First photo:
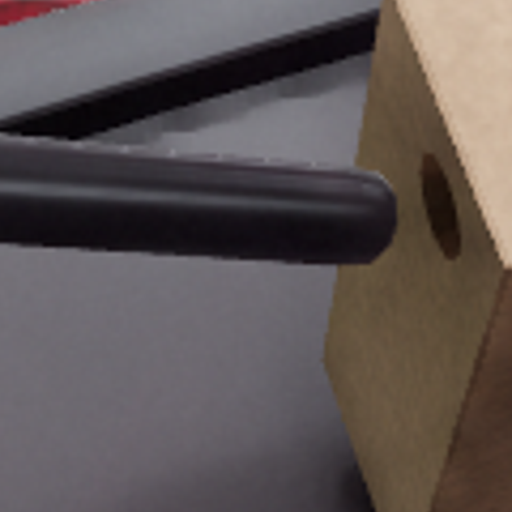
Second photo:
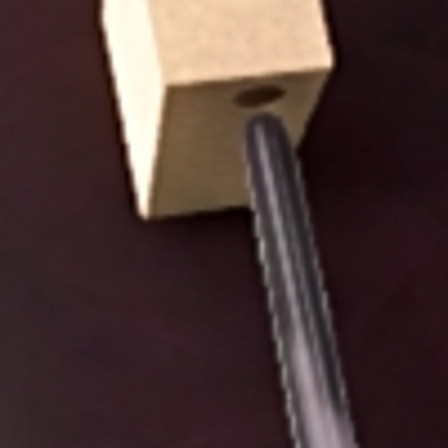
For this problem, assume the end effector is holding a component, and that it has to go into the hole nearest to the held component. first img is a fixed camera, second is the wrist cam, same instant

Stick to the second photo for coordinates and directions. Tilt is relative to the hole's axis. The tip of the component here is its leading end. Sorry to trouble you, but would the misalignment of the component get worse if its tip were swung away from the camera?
Yes
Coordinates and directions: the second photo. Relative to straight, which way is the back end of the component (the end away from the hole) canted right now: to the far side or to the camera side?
Camera side
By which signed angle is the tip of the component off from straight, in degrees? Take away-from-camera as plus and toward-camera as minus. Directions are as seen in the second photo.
+25°
